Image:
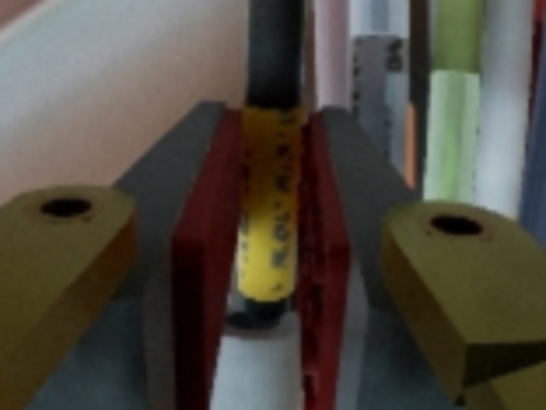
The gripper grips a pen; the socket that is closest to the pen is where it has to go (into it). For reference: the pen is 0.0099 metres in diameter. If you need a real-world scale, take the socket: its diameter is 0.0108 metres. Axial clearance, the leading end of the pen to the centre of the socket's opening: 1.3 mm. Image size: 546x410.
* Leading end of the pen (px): (264, 311)
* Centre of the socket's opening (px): (252, 320)
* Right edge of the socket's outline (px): (281, 321)
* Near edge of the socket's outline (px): (251, 330)
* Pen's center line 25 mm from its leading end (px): (269, 189)
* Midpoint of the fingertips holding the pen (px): (270, 174)
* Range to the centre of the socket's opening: 12.2 cm
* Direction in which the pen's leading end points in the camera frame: [-0.04, 0.90, 0.43]
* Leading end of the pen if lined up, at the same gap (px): (252, 313)
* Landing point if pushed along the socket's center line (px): (264, 317)

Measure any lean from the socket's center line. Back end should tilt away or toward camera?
away

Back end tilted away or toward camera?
toward

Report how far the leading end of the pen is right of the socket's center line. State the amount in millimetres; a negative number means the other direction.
2.3

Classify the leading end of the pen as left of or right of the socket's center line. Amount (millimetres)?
2.3 mm right

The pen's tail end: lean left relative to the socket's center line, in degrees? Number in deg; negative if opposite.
0
